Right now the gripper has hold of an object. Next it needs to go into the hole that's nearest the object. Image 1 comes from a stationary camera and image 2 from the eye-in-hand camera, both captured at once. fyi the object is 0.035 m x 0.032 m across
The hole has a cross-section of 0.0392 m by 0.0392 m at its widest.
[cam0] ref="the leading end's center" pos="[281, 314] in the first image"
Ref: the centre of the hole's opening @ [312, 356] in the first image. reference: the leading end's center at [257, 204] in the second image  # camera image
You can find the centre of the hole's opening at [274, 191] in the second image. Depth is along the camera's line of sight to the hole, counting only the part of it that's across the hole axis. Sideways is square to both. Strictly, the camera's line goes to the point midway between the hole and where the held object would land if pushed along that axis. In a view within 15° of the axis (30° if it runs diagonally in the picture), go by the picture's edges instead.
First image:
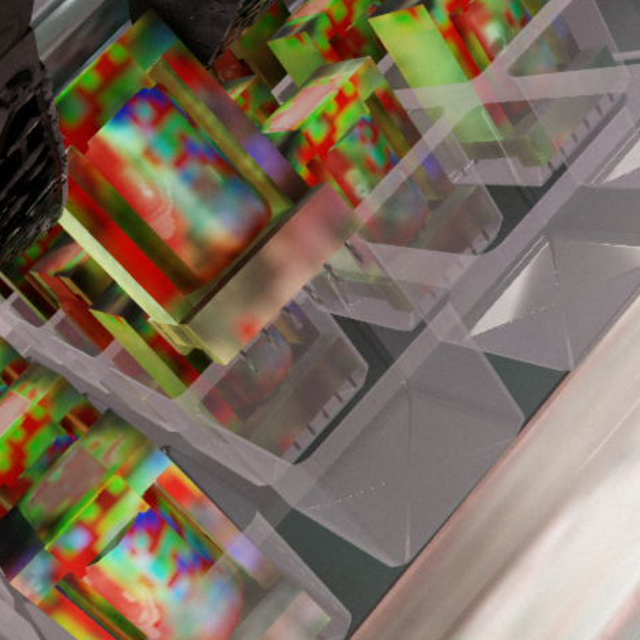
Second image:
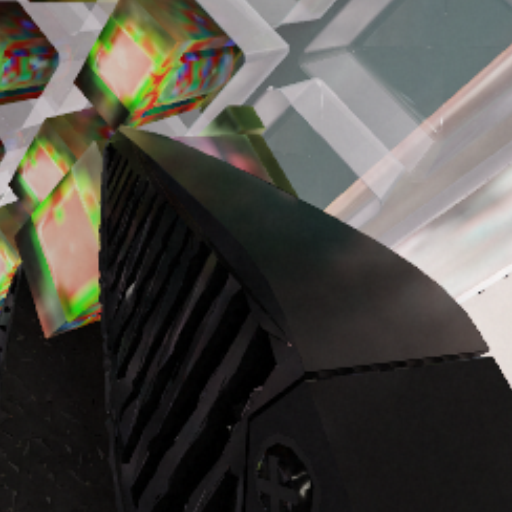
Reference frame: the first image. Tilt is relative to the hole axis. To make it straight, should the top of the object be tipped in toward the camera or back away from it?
It should be tipped 14 degrees in toward the camera.
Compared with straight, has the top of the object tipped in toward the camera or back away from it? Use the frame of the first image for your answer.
It has tipped 14 degrees back away from the camera.
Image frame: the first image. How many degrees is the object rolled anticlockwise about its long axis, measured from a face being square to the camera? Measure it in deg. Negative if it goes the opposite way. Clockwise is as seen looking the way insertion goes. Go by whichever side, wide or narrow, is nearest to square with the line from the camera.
+13
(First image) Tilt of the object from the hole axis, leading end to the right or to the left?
right
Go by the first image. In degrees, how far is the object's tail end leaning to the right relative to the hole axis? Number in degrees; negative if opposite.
-4
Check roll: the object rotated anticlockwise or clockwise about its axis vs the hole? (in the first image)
clockwise
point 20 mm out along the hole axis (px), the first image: [249, 278]
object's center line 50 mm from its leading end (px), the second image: [79, 242]
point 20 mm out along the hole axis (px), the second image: [236, 219]
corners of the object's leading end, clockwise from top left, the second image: [197, 178], [260, 120], [331, 236], [253, 288]
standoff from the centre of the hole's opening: 11 mm
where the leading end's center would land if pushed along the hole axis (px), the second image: [275, 191]
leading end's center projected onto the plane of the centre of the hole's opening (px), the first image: [314, 355]
